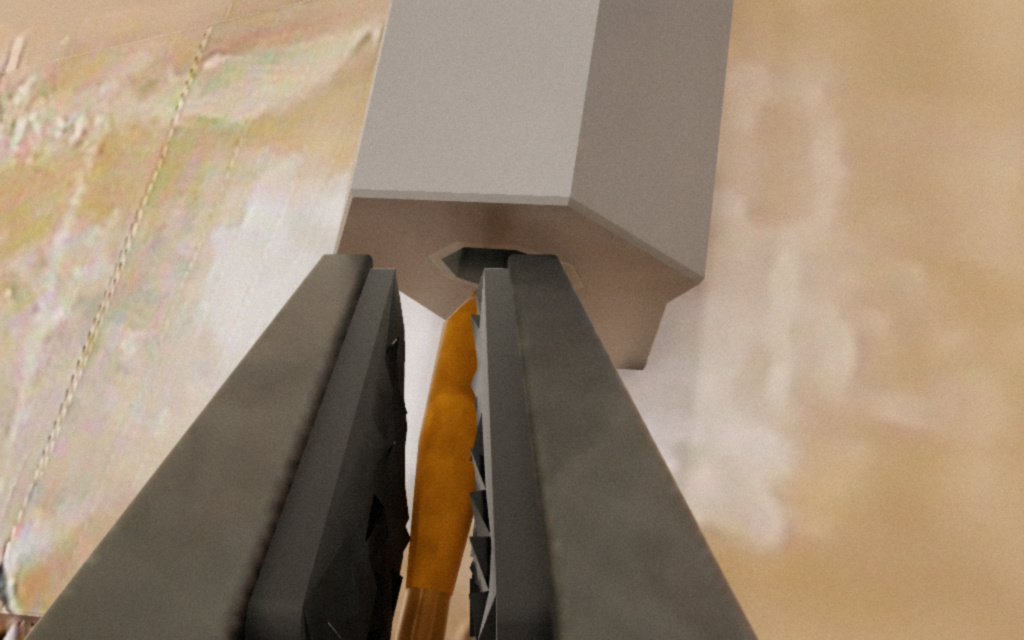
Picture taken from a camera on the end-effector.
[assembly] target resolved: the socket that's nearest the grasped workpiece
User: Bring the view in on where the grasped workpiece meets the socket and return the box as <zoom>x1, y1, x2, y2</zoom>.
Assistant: <zoom>290, 160, 740, 610</zoom>
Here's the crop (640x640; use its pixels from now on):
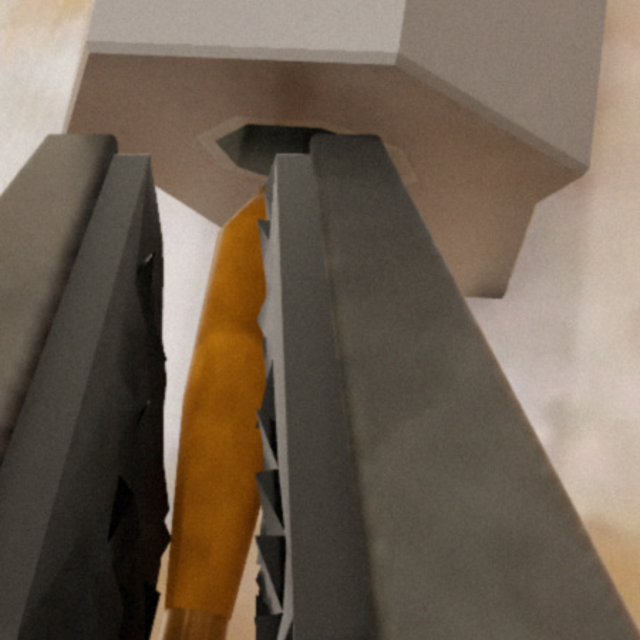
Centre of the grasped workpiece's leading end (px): (274, 175)
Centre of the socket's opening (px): (307, 159)
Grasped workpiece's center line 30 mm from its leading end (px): (197, 615)
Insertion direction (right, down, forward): [0.16, -0.95, 0.28]
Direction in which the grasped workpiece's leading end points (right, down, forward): [0.14, -0.89, 0.44]
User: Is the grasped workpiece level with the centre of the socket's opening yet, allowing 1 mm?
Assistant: Yes
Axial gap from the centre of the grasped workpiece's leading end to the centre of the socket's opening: 0.4 mm
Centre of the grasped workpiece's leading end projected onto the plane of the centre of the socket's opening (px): (275, 170)
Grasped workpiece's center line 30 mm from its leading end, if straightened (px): (196, 620)
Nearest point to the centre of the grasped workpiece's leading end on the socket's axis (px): (306, 164)
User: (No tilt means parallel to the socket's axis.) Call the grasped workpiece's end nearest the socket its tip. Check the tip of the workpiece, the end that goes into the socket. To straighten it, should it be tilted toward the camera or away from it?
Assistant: Toward the camera
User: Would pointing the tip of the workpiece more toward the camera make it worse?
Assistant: No
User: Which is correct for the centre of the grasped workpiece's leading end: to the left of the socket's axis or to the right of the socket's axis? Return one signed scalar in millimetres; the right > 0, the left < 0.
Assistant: -2.1
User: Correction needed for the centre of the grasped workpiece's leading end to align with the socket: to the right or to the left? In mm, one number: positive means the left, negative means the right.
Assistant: -2.1
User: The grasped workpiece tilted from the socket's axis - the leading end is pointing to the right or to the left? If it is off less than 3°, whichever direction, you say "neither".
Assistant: neither
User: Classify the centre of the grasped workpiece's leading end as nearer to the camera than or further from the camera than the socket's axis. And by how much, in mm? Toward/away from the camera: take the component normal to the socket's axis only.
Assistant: Further, 3.6 mm
